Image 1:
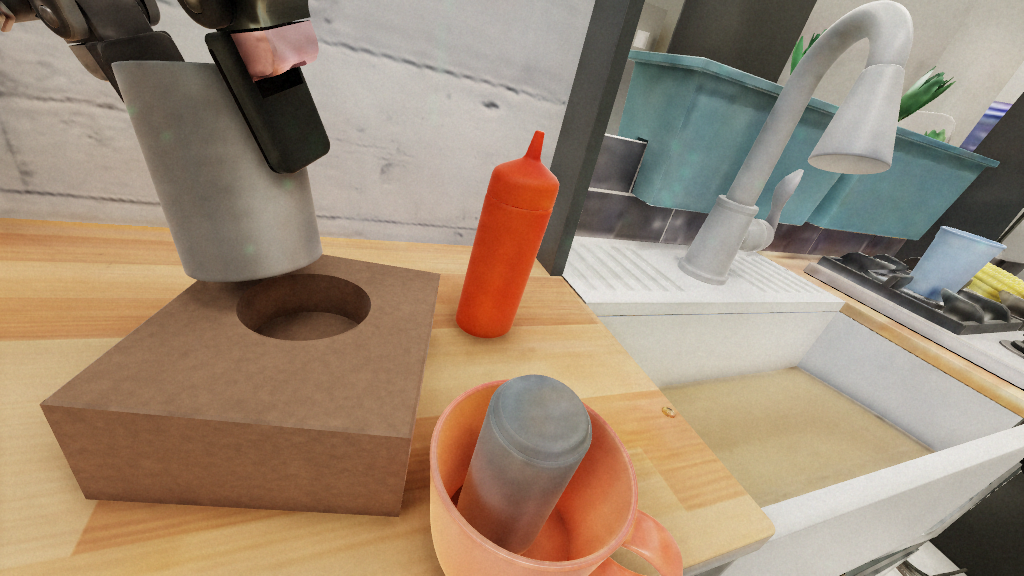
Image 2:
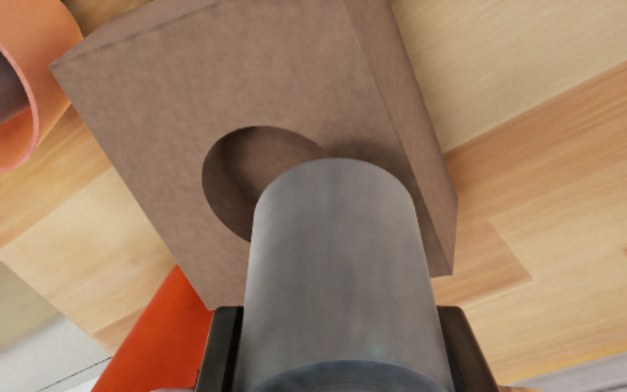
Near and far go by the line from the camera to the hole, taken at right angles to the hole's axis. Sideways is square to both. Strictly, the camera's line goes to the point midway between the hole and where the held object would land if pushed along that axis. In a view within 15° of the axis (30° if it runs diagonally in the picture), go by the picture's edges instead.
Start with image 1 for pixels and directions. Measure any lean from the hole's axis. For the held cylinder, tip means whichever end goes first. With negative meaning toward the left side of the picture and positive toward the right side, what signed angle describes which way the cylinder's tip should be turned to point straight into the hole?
-8°
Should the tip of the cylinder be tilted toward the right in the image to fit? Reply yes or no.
no
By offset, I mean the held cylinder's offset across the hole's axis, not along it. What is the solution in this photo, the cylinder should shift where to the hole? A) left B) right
B
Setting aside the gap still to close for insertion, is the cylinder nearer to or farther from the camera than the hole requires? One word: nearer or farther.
farther
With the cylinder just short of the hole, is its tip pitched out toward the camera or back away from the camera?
Out toward the camera
